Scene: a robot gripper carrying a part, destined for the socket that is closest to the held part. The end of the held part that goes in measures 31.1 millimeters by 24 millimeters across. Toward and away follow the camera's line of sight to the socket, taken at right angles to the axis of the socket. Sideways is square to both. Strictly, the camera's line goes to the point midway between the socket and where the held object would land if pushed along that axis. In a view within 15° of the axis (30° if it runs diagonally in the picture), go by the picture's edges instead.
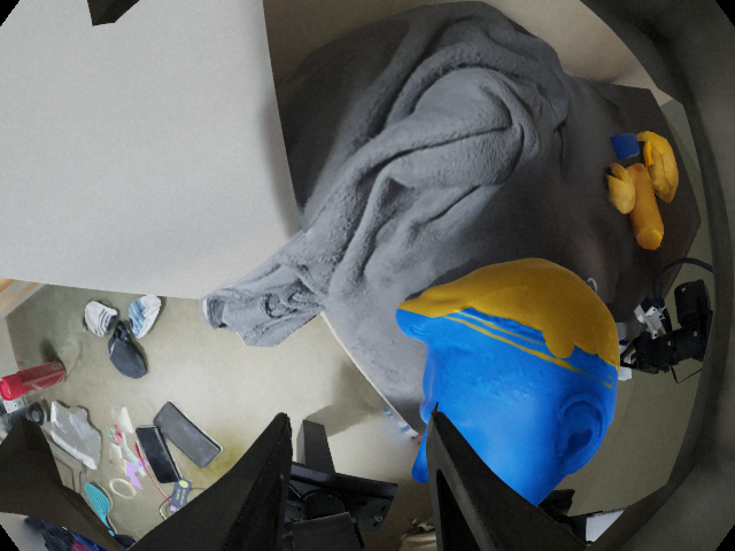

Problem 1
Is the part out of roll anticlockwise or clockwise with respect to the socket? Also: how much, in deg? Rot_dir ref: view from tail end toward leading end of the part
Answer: Unclear from this view: somewhere between 11° clockwise and 29° anticlockwise. A closer look or another angle would help.

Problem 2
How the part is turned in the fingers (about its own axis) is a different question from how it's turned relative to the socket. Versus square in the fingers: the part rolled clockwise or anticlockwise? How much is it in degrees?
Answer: Unclear from this view: probably between 23° clockwise and 17° anticlockwise. I'd look again from closer, or from another side.

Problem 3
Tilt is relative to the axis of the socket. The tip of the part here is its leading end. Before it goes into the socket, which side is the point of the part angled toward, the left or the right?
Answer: It's angled toward the right.

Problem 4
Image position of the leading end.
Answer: x=620, y=348

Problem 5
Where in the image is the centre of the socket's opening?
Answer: x=621, y=342

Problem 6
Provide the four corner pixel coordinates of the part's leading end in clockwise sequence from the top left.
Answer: x=612, y=348, x=620, y=344, x=629, y=347, x=621, y=351

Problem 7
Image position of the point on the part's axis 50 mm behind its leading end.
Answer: x=622, y=370

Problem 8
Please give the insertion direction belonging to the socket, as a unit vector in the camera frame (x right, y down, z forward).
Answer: [0.14, -0.81, 0.57]

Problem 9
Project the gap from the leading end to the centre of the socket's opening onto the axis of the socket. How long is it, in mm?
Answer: Unclear from this far: probably 0 to 37 mm. A closer look would help.

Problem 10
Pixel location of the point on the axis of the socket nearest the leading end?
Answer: x=622, y=348

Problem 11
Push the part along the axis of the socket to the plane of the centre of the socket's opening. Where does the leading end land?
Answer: x=619, y=342
